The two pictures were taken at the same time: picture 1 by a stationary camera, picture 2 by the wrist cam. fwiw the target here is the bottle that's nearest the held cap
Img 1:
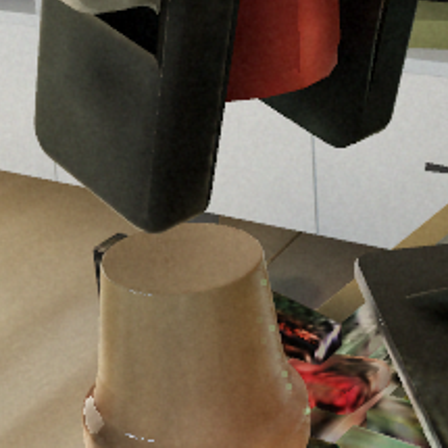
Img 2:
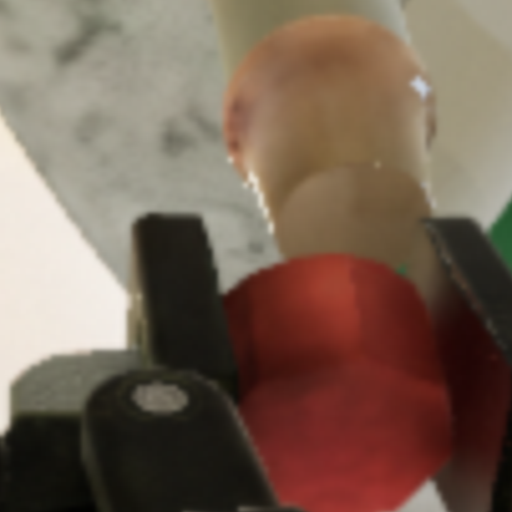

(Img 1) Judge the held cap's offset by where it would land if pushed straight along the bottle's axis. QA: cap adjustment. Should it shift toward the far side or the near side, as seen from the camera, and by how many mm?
Near side, 4 mm

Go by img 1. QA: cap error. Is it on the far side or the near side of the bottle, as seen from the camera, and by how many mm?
Far side, 4 mm

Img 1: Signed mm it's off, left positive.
-6 mm

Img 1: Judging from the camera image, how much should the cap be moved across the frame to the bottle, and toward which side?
6 mm toward the left

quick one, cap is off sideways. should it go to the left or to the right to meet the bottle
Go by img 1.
to the left
